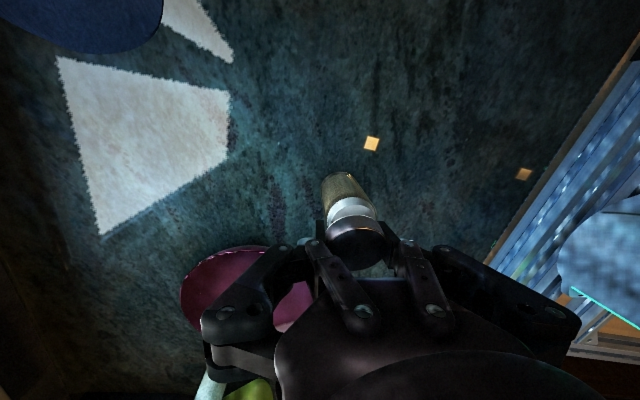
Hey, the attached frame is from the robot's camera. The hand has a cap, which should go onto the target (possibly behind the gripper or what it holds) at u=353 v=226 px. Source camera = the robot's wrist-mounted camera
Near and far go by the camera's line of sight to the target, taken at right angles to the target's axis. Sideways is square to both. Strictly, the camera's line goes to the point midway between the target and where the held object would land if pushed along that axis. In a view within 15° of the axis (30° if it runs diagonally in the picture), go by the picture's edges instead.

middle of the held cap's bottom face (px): (352, 237)
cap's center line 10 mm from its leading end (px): (355, 247)
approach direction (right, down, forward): [-0.05, -0.40, 0.91]
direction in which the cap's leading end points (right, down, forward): [-0.06, -0.55, 0.83]
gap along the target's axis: 9 mm
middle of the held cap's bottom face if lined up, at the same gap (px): (356, 232)
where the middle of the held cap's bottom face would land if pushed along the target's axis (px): (350, 231)
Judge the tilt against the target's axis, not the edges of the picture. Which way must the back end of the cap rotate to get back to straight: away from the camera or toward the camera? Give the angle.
Toward the camera, 9.1°
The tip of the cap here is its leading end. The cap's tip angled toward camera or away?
toward
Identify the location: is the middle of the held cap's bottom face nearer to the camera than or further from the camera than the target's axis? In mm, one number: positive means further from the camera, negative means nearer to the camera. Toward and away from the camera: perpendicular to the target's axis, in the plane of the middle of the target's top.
4
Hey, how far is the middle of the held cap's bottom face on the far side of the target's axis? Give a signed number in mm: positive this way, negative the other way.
4
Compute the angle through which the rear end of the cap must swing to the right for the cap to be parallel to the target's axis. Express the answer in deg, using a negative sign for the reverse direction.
2.9
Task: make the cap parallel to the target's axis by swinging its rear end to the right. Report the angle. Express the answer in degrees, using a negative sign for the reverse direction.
2.9
